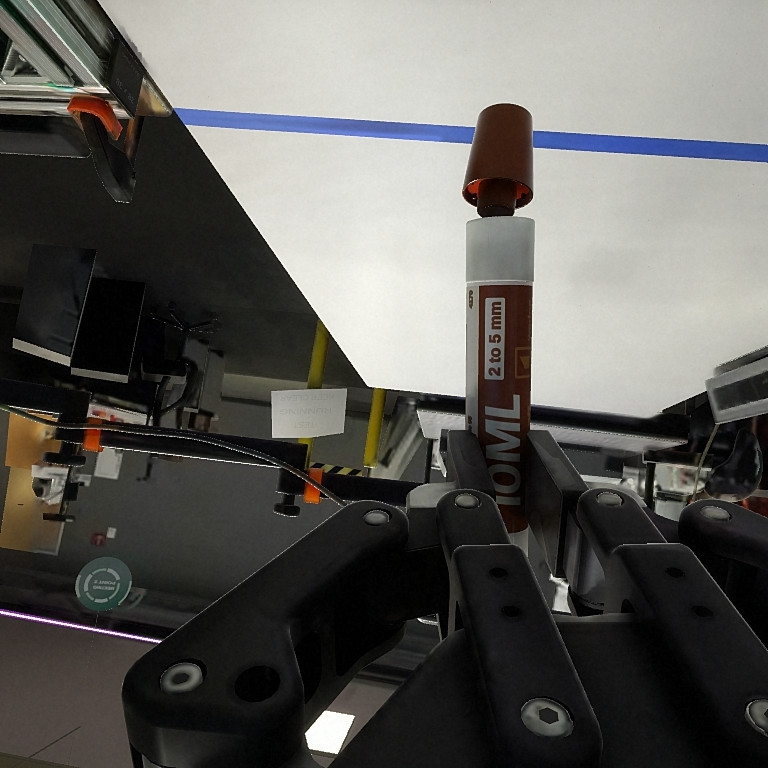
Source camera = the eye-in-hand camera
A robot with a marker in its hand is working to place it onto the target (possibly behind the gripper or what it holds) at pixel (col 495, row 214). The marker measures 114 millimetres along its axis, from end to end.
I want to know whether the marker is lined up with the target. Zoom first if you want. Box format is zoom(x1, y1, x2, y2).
zoom(390, 130, 610, 350)
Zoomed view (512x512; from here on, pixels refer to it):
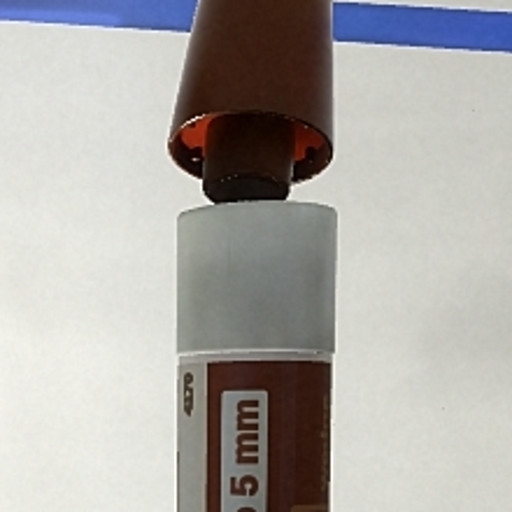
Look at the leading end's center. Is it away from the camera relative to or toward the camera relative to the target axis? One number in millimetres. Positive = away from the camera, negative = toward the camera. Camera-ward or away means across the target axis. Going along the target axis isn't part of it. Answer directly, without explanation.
-2
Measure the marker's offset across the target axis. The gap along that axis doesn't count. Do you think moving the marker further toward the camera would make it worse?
Yes
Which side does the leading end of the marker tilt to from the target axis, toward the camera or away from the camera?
toward
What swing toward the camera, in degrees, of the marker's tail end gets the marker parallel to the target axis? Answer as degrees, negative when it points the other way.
17
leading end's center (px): [256, 213]
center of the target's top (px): [245, 195]
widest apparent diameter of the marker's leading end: 160 px
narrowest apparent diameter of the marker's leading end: 25 px
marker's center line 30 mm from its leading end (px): [252, 479]
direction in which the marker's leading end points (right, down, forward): [0.00, -0.99, -0.10]
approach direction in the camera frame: [0.13, -0.98, 0.17]
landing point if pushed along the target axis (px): [259, 186]
